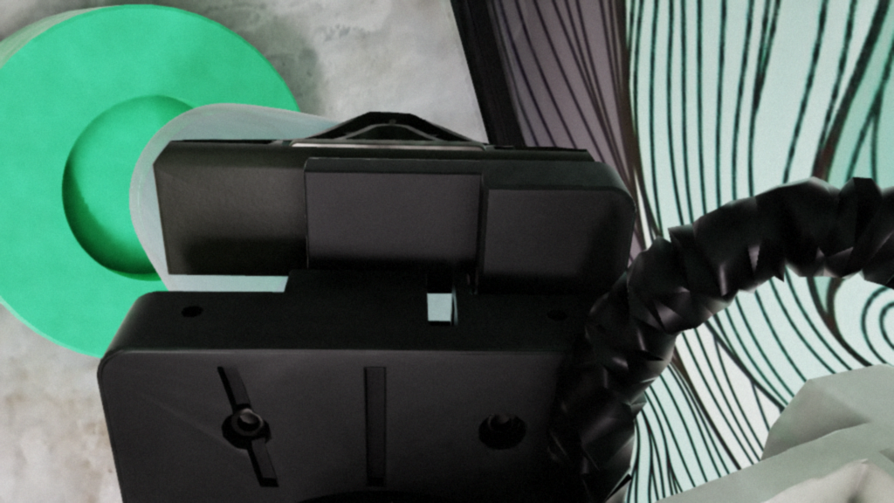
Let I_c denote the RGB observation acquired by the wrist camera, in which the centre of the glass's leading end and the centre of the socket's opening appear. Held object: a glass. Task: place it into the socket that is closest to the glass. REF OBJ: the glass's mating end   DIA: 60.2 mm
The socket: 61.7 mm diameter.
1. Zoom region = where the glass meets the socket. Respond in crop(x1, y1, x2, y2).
crop(0, 0, 380, 380)
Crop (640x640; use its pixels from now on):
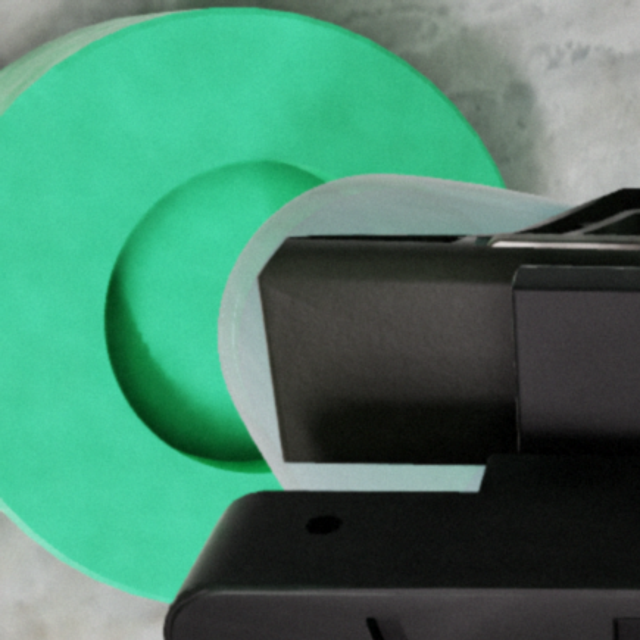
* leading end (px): (363, 319)
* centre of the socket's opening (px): (271, 319)
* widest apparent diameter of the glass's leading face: 299 px
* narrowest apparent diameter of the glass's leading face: 261 px
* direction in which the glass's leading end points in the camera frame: [-0.65, -0.35, 0.67]
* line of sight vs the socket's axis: 23°
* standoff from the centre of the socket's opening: 20 mm
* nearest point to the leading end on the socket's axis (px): (314, 334)
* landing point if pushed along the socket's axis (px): (318, 305)
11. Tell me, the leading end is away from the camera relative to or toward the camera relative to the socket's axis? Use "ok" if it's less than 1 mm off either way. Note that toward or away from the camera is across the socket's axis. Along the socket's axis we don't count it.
away
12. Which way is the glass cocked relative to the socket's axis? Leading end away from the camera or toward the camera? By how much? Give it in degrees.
toward, 5°
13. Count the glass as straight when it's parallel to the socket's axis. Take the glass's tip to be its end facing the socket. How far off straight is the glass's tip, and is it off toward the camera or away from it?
5°, toward the camera
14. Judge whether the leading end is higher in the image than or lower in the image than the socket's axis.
higher
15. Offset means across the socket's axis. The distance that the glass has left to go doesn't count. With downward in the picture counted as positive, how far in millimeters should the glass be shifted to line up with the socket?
+5 mm
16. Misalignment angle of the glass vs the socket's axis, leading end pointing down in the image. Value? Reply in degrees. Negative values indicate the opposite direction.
-9
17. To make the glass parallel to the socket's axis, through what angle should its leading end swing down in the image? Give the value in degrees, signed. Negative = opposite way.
9
